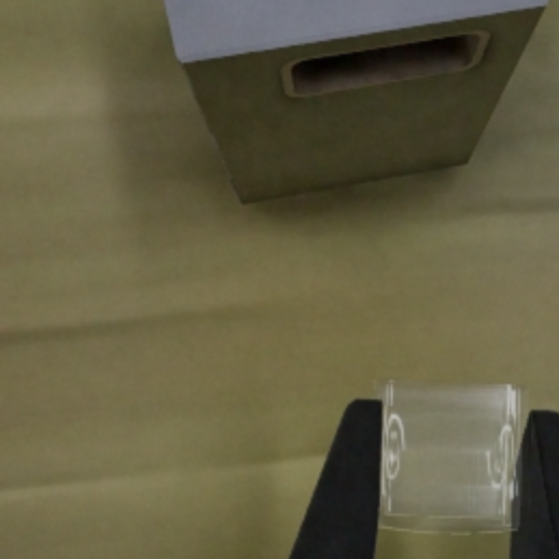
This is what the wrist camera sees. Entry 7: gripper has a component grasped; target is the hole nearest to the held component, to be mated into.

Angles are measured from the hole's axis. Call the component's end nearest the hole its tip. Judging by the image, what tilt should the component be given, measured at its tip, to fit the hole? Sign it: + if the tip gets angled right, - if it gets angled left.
-14°

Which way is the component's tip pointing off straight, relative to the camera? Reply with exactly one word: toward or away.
away

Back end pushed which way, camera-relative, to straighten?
Away from the camera.
